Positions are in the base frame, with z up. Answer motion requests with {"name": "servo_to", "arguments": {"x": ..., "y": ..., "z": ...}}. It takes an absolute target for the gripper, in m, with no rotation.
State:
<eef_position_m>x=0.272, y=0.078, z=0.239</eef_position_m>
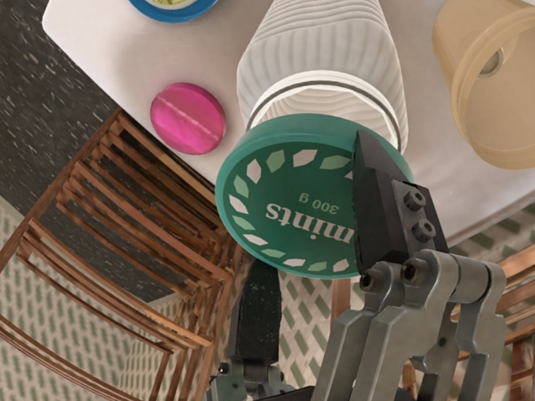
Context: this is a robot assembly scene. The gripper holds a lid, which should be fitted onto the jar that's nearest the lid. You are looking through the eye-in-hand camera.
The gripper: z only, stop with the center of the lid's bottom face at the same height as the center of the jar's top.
{"name": "servo_to", "arguments": {"x": 0.272, "y": 0.078, "z": 0.199}}
